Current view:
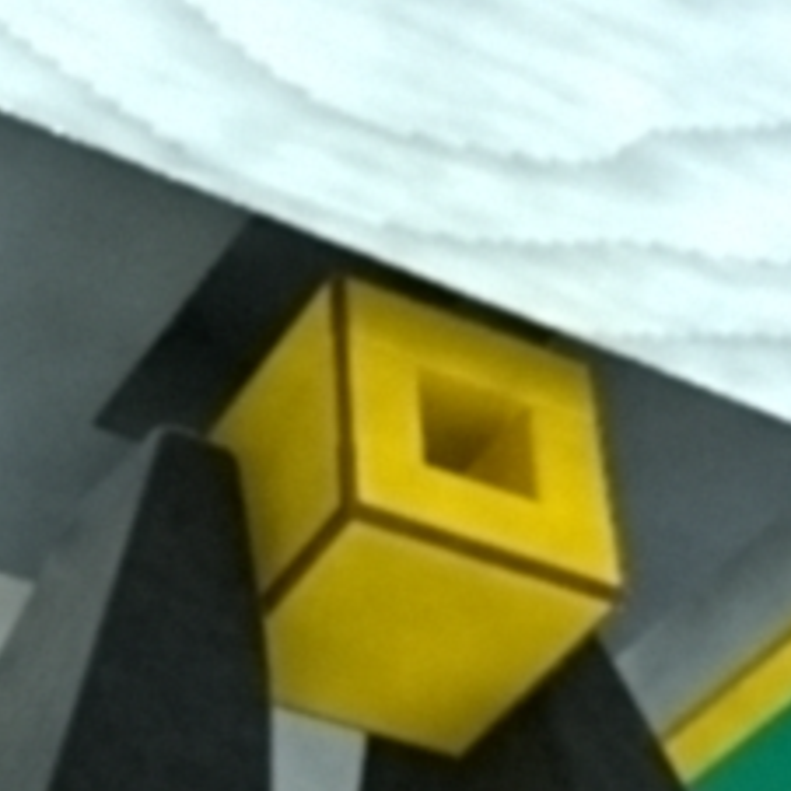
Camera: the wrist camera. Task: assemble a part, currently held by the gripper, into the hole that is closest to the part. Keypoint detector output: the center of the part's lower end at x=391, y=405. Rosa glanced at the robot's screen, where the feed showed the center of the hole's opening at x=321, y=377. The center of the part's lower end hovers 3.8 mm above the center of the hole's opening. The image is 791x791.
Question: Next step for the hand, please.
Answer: Turn the part 2 deg clockwise, as seen from its tail end. Move the part 3 mm left and 2 mm away from the camera. Then push it straight in.
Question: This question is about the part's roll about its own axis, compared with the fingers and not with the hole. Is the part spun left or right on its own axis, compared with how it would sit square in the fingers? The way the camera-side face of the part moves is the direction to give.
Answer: Left
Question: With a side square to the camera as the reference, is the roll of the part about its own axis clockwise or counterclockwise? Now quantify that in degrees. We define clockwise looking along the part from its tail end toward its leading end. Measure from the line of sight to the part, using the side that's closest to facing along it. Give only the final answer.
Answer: 33 deg clockwise
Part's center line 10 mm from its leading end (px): x=403, y=572
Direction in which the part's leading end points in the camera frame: [-0.02, -0.75, 0.66]
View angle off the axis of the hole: 48 deg
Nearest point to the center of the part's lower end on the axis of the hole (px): x=325, y=435
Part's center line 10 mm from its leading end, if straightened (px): x=408, y=572
